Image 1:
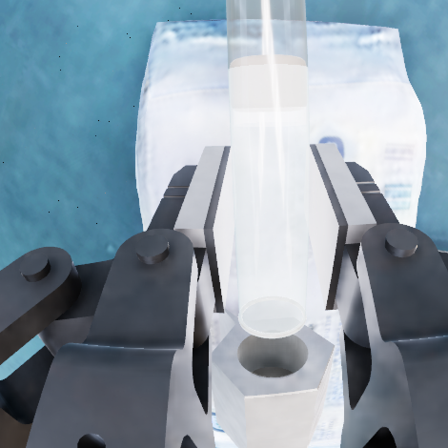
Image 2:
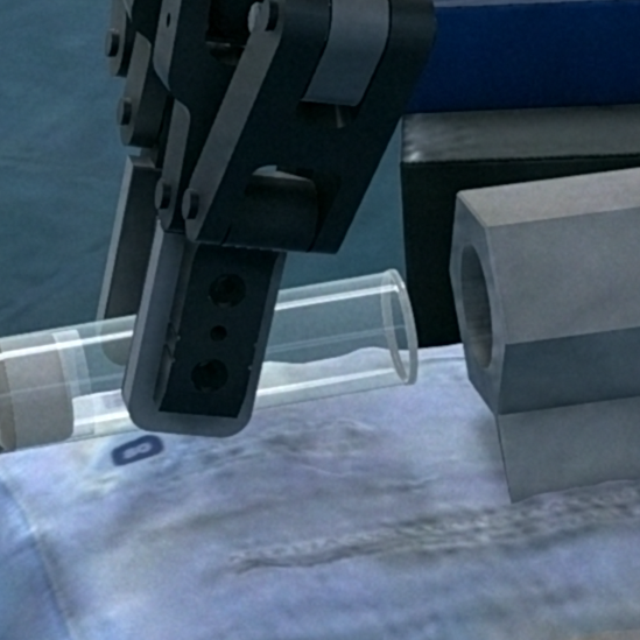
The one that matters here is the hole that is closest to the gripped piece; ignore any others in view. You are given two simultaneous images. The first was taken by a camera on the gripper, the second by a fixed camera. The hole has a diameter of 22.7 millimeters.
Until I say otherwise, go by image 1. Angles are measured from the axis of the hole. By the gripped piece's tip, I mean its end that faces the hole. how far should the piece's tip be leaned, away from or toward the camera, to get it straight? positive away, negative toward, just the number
+2°
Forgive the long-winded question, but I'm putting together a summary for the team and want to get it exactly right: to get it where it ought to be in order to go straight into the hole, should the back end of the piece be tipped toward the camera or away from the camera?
Toward
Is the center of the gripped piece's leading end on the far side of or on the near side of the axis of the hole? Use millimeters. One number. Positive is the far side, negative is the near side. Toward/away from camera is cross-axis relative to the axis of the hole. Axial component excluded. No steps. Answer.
2
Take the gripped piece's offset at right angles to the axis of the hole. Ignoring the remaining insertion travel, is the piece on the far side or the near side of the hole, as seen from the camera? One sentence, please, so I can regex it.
It is on the far side.
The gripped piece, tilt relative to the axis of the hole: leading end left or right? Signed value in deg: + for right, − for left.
1
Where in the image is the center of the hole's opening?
[272, 352]
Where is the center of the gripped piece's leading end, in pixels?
[272, 317]
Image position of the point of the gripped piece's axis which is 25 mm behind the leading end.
[271, 244]
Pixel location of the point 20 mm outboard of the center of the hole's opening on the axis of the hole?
[273, 304]
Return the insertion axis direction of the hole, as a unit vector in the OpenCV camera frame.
[0.02, 0.98, 0.22]
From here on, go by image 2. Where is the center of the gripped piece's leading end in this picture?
[404, 326]
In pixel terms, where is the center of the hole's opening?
[476, 305]
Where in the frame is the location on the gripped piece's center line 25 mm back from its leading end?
[265, 350]
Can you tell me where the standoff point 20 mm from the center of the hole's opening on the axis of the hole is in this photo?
[365, 320]
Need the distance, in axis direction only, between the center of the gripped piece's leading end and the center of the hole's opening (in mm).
13
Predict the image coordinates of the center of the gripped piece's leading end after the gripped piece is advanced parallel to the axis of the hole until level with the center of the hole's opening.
[477, 317]
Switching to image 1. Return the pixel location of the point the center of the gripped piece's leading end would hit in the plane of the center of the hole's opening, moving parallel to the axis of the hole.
[271, 348]
